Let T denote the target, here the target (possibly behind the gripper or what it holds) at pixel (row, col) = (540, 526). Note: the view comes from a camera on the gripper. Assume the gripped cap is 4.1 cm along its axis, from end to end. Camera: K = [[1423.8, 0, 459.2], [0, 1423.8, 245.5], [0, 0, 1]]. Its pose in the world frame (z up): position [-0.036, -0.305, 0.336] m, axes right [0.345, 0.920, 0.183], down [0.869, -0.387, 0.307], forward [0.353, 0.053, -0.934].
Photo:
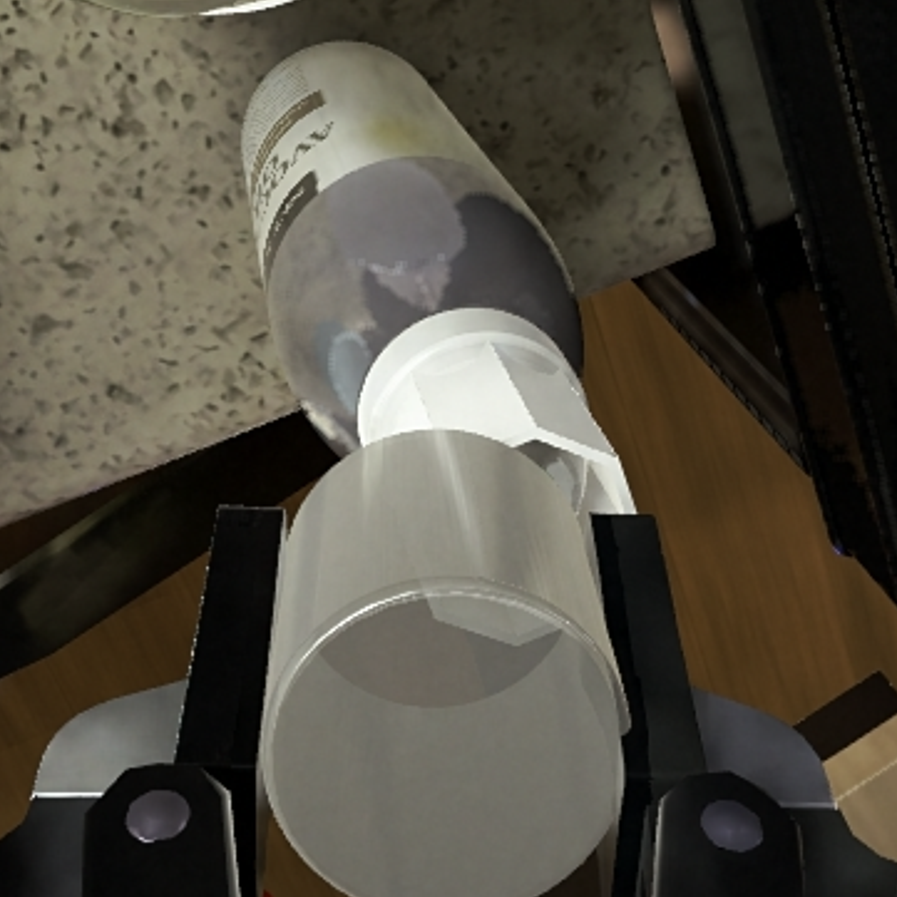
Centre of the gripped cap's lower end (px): (435, 574)
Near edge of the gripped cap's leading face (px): (384, 437)
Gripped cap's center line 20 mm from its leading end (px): (440, 652)
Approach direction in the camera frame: [-0.18, -0.31, 0.93]
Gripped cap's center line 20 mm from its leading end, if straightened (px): (467, 674)
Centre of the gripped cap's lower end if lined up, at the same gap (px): (536, 563)
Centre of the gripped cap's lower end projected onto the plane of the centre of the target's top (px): (428, 551)

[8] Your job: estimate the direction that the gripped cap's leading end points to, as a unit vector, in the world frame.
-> [0.18, 0.08, -0.98]

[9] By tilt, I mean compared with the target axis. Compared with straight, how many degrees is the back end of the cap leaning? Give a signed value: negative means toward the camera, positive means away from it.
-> -10°

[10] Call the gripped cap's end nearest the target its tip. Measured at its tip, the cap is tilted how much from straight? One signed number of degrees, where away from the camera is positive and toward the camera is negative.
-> +10°

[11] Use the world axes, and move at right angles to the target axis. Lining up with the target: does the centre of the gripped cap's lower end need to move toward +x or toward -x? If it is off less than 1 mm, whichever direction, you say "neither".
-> +x

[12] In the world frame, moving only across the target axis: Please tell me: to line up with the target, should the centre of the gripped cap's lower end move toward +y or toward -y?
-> +y

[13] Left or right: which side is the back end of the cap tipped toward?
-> Left

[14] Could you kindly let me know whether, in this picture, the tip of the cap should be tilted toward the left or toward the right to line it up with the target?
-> The tip should be tilted toward the left.

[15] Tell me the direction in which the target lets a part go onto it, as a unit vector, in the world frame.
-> [0.00, 0.00, -1.00]

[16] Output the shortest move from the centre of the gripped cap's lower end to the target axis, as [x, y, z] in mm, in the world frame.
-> [4.1, 11.5, 0.0]
